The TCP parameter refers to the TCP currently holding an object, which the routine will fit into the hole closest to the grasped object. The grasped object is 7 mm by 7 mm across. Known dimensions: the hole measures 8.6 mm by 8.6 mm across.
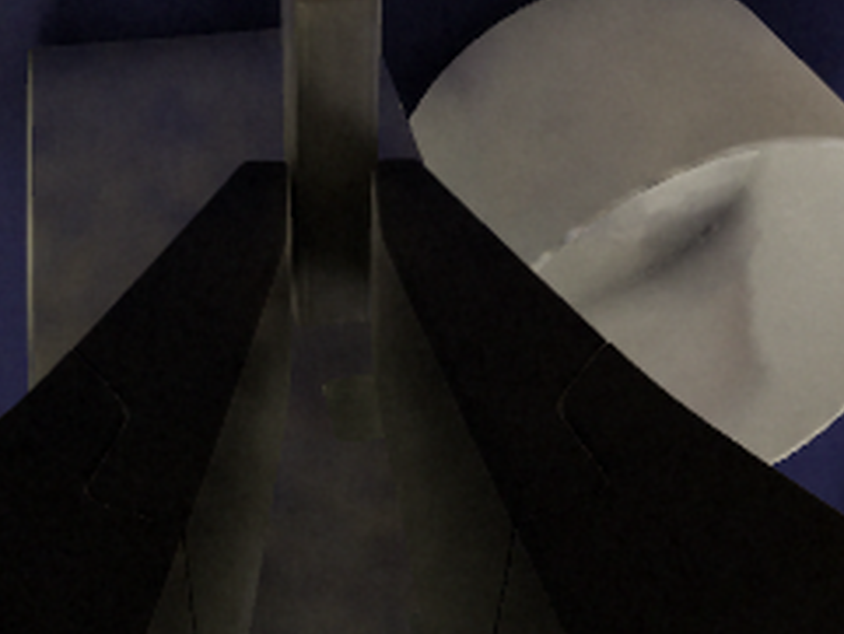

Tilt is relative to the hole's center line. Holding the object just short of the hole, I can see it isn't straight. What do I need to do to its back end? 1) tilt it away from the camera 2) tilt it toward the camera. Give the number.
2

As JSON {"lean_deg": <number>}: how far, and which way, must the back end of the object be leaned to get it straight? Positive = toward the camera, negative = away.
{"lean_deg": 4}

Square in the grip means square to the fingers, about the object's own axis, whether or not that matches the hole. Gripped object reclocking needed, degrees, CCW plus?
-9°

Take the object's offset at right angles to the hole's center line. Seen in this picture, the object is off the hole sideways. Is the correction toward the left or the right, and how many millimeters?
Toward the right, 4 mm

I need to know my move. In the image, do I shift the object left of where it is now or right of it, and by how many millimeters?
Right of it, 4 mm
